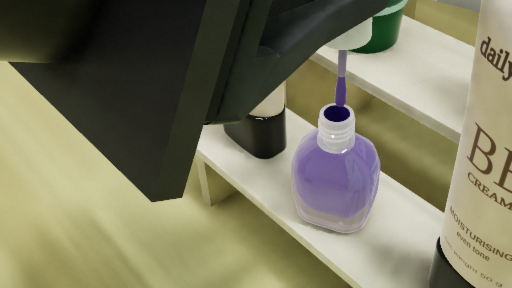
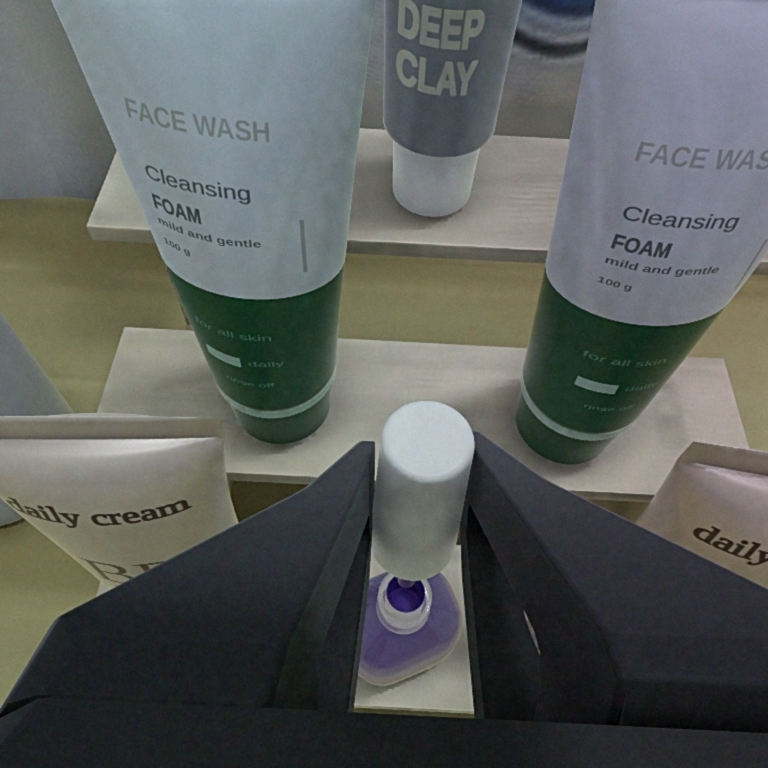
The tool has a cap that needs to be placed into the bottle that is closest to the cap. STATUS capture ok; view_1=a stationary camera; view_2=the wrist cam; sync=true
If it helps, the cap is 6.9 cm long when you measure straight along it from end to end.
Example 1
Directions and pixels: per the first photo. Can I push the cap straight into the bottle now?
Yes. It's lined up and straight, so slide it straight in.
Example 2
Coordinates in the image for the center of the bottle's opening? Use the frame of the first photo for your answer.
(336, 113)
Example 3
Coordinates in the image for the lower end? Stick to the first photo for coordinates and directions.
(340, 104)
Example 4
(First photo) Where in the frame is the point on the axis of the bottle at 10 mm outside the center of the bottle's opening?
(337, 90)
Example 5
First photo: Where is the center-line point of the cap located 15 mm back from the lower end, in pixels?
(341, 68)
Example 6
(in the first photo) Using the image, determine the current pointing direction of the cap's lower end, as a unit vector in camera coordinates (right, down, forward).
[0.06, 0.74, 0.67]
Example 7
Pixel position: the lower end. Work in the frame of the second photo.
(405, 581)
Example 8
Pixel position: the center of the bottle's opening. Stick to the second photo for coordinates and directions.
(405, 592)
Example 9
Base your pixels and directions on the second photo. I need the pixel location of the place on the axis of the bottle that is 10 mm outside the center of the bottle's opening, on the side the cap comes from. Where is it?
(408, 580)
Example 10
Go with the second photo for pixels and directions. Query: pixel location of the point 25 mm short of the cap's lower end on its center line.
(411, 543)
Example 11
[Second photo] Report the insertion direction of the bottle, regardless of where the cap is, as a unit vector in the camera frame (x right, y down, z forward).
[-0.03, 0.54, 0.84]
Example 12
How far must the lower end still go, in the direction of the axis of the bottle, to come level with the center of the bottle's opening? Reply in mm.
2.8 mm
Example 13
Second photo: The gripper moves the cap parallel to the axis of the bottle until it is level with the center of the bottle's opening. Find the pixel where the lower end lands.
(405, 584)
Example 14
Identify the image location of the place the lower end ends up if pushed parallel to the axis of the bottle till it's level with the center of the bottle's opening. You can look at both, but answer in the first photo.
(339, 110)
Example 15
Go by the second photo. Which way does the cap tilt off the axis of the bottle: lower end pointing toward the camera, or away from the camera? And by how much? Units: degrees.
1 degree toward
